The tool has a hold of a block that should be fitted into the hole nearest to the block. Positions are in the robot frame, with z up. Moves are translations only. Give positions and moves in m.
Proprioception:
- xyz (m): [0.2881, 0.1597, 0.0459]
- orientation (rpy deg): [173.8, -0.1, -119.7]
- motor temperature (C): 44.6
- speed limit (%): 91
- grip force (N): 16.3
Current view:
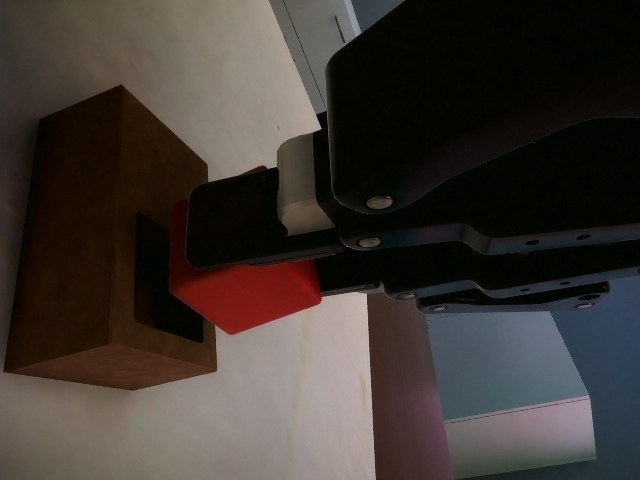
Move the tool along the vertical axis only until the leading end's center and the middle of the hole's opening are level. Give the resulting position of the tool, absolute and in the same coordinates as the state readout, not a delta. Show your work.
Now at [0.2881, 0.1597, 0.0459]
Move by [0.0000, 0.0000, -0.0069]
x: 0.2881 + 0.0000 = 0.2881
y: 0.1597 + 0.0000 = 0.1597
z: 0.0459 - 0.0069 = 0.0390
Answer: [0.2881, 0.1597, 0.0390]
